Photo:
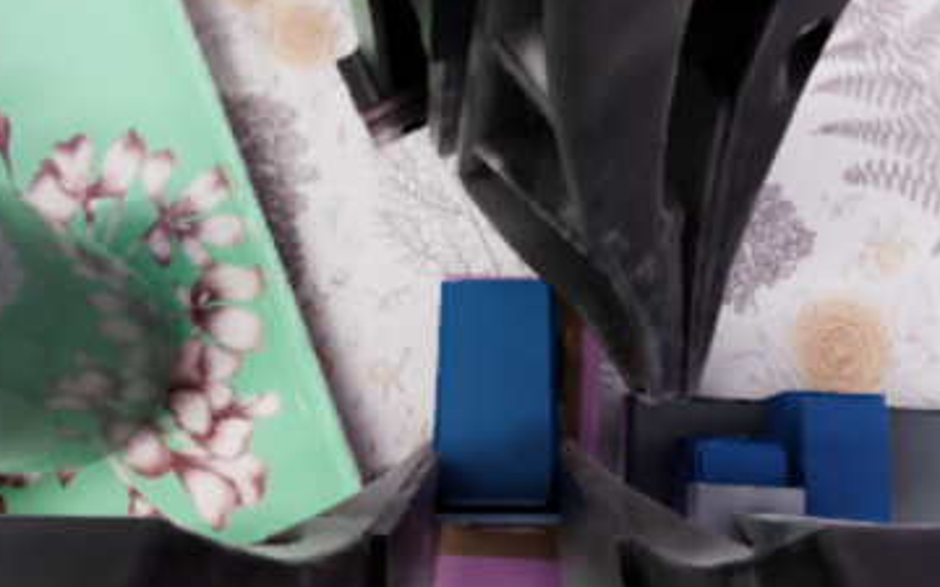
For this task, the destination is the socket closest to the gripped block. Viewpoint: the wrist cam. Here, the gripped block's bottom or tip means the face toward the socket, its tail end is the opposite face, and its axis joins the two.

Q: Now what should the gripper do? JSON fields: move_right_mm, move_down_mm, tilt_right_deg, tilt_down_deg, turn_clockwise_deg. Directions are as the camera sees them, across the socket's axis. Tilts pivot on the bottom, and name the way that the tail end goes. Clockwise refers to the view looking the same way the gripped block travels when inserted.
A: {"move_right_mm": 3.7, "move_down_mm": 1.5, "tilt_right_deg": 1, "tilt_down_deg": 10, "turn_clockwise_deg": 2}

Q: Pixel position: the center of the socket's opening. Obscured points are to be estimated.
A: [512, 422]

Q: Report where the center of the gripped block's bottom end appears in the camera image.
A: [499, 413]

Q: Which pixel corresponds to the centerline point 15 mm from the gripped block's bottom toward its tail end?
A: [497, 395]

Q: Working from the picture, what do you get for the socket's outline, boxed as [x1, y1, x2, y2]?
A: [451, 317, 570, 533]

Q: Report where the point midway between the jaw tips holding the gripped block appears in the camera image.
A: [498, 430]

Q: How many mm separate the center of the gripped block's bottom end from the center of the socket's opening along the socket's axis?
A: Unclear when looking along the axis: about 0 to 15 mm. A look from the side would settle it.

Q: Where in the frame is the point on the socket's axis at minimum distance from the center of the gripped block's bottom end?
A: [512, 418]

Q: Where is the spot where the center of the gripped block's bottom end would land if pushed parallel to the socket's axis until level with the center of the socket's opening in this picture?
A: [500, 418]

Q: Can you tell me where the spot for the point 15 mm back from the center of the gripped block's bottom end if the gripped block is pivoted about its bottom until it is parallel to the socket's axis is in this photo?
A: [498, 405]

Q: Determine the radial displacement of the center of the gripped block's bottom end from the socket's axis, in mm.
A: 4.0
